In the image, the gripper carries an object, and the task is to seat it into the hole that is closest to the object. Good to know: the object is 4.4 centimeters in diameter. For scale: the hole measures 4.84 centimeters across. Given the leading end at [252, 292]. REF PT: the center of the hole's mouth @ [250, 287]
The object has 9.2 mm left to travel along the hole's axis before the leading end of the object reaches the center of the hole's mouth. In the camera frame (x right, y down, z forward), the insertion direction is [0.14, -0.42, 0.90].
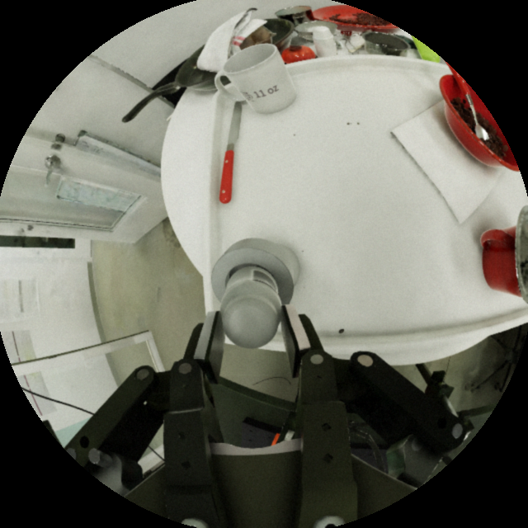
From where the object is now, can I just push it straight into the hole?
No. Tilt the object's back end 4° left and 21° farther from the camera, pivoting on its leading end. Move the object 2 mm left and 2 mm farther from the camera. Then guide it straight in.
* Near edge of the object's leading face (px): [260, 267]
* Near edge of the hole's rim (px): [258, 265]
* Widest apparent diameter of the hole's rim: 54 px
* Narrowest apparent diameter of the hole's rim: 44 px
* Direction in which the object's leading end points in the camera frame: [-0.05, -0.10, 0.99]
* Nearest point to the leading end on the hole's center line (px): [248, 293]
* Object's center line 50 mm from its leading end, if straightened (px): [237, 334]
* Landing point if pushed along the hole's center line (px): [254, 286]
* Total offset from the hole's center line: 3 mm
